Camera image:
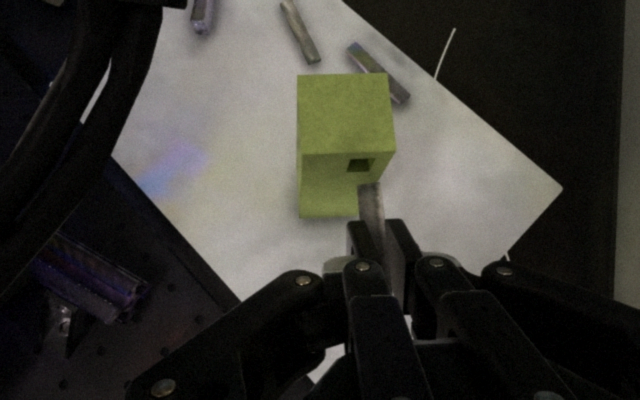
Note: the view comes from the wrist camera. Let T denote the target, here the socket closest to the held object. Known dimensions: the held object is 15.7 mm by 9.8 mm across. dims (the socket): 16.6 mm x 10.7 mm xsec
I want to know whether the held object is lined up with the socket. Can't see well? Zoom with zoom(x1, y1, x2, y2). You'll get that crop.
zoom(300, 130, 450, 280)
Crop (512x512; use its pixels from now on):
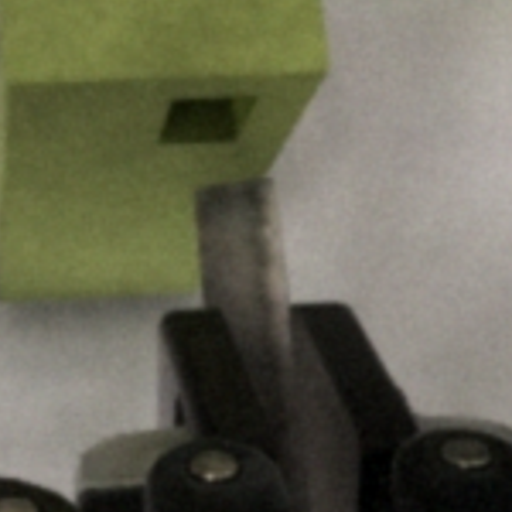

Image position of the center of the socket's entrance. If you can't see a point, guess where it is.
(206, 121)

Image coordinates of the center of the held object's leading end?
(238, 201)

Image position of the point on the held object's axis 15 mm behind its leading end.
(249, 314)

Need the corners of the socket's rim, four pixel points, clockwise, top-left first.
(172, 98), (260, 95), (236, 142), (156, 145)

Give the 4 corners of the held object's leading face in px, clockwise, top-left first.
(192, 183), (272, 173), (280, 218), (206, 227)

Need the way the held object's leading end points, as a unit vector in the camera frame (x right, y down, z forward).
[-0.05, -0.93, 0.35]

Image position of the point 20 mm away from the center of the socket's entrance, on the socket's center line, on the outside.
(221, 274)

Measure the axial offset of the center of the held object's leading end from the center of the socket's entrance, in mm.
10.0

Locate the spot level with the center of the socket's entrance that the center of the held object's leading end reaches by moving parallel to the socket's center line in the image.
(230, 127)

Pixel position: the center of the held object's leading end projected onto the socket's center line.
(213, 196)

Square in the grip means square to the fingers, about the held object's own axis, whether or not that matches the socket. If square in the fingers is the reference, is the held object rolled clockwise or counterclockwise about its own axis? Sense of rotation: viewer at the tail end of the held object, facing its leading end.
counterclockwise

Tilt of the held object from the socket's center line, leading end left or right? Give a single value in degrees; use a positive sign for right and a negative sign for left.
0

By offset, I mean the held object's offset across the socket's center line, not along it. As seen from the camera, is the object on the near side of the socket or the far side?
far

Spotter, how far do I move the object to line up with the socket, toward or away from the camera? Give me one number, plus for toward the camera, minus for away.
+3.2 mm

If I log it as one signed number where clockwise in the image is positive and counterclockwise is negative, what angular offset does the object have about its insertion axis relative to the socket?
-15°

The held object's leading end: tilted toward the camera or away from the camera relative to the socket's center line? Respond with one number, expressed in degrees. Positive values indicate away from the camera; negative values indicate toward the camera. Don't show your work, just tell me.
5
